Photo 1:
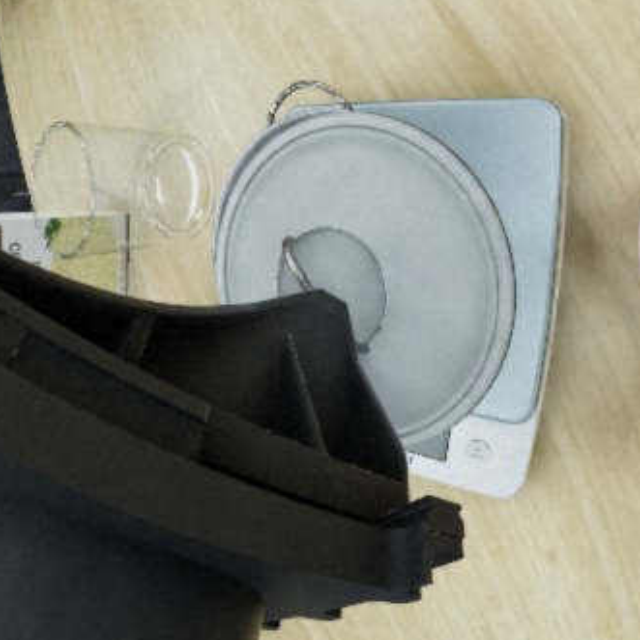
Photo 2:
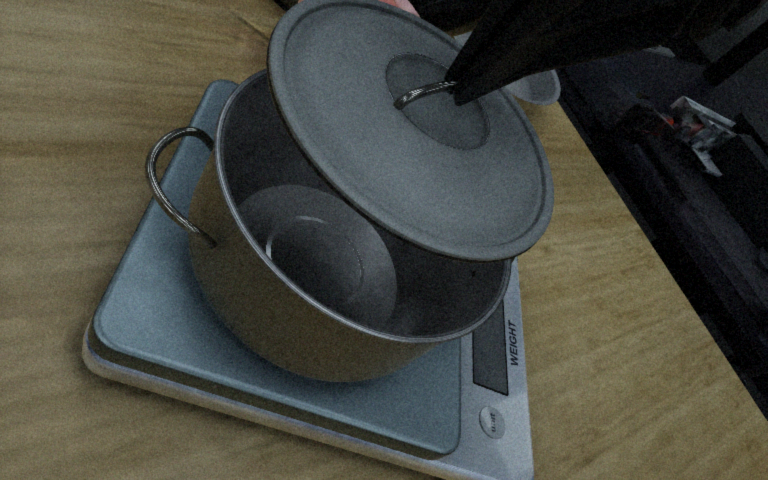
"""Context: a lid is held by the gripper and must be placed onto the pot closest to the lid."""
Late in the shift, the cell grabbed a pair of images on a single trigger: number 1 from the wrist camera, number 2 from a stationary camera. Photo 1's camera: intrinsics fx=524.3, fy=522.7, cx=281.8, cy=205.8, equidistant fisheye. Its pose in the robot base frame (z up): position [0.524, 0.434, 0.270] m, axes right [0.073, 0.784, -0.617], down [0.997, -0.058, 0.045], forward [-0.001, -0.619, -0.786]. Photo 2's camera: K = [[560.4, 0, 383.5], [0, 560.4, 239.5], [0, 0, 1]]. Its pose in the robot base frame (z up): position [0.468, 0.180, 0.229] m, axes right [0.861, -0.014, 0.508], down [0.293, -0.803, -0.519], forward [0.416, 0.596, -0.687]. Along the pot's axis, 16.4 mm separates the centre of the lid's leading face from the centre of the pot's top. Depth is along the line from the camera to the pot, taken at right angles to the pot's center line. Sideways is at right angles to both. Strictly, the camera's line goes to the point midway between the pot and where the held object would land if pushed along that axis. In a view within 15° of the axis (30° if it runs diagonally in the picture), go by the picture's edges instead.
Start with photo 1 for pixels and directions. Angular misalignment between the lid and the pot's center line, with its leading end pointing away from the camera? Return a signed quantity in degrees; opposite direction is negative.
-1

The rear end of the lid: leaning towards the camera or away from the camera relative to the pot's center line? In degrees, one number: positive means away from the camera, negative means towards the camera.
1

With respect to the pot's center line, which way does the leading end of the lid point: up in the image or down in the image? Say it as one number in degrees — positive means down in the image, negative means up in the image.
1

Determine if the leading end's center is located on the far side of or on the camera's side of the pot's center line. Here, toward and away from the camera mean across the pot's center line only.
camera's side

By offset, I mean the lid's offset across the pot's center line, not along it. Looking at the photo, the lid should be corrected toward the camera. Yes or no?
No

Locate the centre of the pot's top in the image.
(317, 259)

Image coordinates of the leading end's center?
(346, 287)

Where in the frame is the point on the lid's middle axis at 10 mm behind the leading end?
(330, 292)

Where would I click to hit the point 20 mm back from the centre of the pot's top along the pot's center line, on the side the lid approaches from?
(287, 266)

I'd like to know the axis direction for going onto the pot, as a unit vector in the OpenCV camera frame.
[0.62, -0.04, 0.79]

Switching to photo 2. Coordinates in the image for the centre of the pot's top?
(382, 186)

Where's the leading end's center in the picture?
(421, 121)

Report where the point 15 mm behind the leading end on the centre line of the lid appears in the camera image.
(444, 93)

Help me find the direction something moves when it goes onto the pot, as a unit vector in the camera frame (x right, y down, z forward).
[-0.51, 0.52, 0.69]

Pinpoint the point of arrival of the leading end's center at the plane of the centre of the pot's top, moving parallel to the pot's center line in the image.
(398, 149)

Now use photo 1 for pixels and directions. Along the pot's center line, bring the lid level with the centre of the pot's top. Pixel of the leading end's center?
(368, 279)
